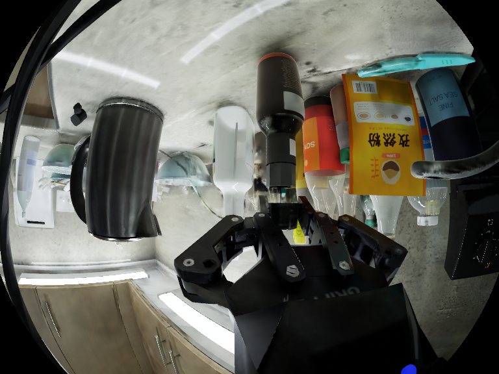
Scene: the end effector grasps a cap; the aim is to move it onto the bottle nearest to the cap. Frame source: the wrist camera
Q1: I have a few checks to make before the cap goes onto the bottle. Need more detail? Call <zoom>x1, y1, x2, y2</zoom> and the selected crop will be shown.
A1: <zoom>230, 150, 330, 250</zoom>
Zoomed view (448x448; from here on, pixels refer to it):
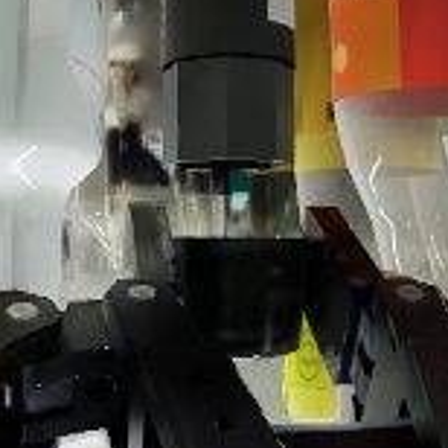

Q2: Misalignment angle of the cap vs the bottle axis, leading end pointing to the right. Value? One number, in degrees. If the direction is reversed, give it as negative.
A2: 0

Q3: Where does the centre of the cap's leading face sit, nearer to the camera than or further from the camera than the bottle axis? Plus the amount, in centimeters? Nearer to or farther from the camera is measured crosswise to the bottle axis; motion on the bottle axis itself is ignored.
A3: Hard to tell from this view: probably between 1.90 cm nearer and 0.90 cm further. A closer look or another angle would help.
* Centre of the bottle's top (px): (229, 165)
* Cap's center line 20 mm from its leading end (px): (226, 329)
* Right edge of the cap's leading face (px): (307, 236)
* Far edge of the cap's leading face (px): (228, 235)
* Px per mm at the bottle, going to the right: 4.6
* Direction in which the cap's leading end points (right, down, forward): [0.01, -1.00, 0.07]
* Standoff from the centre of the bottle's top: 1.53 cm
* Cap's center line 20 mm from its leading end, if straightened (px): (227, 329)
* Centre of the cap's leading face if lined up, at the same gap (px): (229, 236)
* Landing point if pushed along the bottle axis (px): (228, 165)
